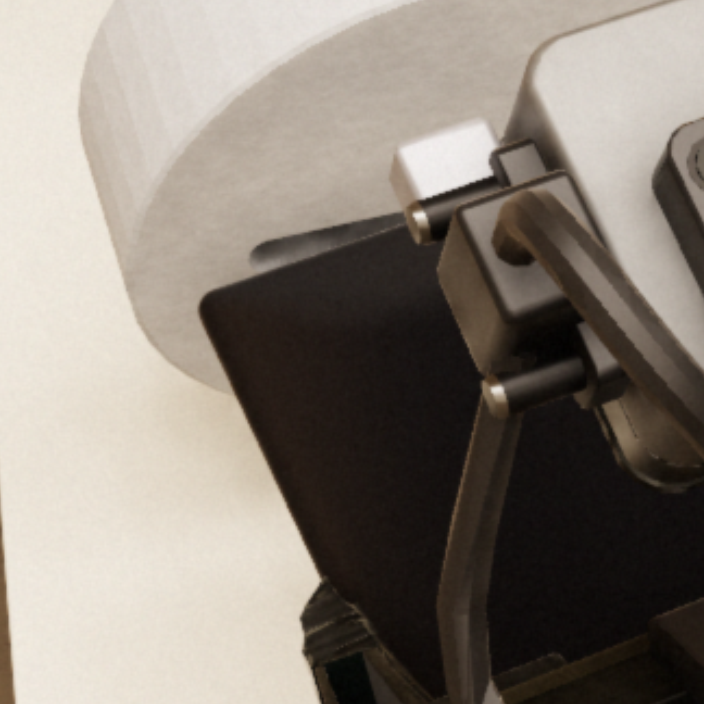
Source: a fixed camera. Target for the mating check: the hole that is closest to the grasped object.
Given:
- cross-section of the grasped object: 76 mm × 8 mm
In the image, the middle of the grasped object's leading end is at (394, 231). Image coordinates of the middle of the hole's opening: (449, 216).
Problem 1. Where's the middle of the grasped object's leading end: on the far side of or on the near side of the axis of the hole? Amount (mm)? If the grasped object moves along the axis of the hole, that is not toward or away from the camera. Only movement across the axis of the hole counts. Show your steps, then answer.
Leading end at (394, 231), hole at (449, 216)
Gap along the axis ≈ 11.6 mm
Pushed straight in, it lands at (375, 182)
Its miss has a component of 58.8 px to the near side
Scale that way ≈ 3.21 px/mm
Offset = 58.8 / 3.21 = 18.3 mm
Answer: Near side, 18.3 mm
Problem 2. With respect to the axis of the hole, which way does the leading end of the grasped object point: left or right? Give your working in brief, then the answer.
Leading end at (394, 231)
50 mm back along its center line: (513, 450)
If it were straight, that would be at (485, 463)
The difference has a component of 30.9 px right
At about 6.08 px/mm, that's 30.9 / 6.08 = 5.1 mm
Its tail end leans asin(5.1 / 50) = 6° that way, so its leading end points left
Answer: Left
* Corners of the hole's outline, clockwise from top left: (248, 244), (644, 158), (637, 189), (249, 275)
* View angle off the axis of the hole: 55°
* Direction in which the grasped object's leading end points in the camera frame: [-0.40, -0.76, 0.51]
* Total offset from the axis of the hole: 21.0 mm
